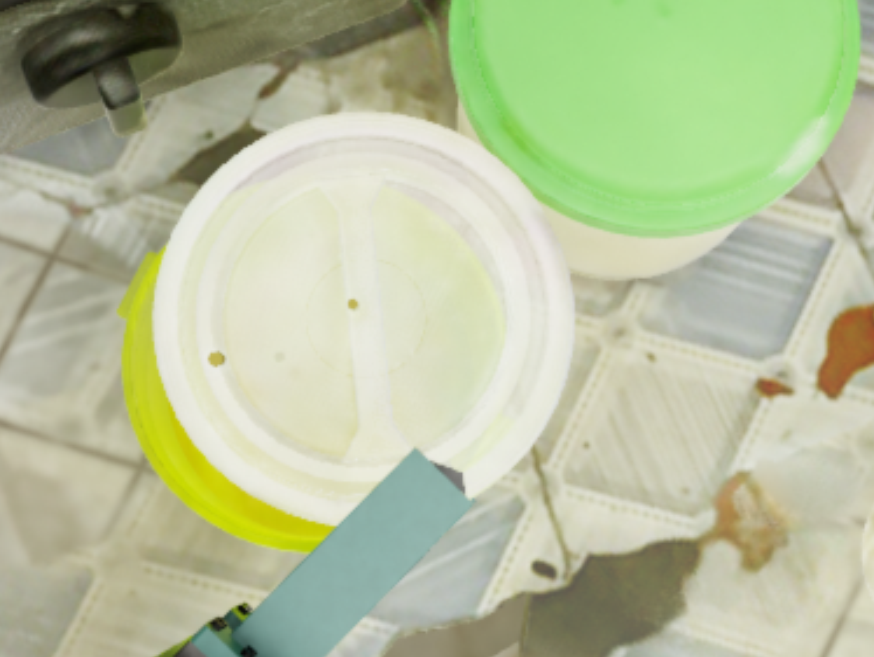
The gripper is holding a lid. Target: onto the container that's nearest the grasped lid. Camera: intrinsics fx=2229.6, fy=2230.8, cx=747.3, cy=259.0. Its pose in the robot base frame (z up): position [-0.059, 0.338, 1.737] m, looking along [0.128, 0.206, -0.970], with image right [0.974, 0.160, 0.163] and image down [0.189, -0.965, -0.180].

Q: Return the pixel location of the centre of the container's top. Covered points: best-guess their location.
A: [317, 358]

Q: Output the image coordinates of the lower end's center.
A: [369, 321]

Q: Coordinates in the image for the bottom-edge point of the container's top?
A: [311, 549]

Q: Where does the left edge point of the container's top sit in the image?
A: [122, 354]

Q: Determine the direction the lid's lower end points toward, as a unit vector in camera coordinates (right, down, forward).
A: [-0.10, 0.10, 0.99]

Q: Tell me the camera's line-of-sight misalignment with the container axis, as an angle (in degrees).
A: 8°

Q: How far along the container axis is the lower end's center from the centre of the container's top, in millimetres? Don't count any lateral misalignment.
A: Hard to tell from nearly end-on: about 0 to 43 mm. A look from the side would help.

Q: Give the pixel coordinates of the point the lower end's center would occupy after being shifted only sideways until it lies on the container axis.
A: [315, 346]

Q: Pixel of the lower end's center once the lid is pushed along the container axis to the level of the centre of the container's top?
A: [369, 333]

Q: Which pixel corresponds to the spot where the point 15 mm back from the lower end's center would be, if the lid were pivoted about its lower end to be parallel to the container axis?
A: [368, 313]

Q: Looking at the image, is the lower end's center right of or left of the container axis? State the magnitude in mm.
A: Right, 16.0 mm

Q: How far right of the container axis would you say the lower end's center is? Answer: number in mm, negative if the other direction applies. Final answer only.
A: 16.0

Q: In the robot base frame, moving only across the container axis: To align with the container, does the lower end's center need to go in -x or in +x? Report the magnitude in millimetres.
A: -x, 14.4 mm

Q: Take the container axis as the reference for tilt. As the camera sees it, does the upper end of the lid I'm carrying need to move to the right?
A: Yes

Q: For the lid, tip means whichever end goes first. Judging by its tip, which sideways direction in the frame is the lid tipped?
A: Right

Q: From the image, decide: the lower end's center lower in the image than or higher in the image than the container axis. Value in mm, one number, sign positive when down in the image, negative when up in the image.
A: -8.5

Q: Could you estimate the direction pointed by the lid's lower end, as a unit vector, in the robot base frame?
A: [0.05, 0.10, -0.99]

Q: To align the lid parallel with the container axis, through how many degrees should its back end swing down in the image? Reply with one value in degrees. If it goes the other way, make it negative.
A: -5

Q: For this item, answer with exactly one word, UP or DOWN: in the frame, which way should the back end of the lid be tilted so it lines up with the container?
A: UP

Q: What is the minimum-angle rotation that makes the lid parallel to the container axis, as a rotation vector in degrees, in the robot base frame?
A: [-6, 3, 0]

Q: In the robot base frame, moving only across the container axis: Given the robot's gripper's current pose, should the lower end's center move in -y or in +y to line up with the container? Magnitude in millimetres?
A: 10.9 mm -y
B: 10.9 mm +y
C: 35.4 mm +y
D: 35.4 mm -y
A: A

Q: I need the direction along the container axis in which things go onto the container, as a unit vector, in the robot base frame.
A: [0.00, 0.00, -1.00]
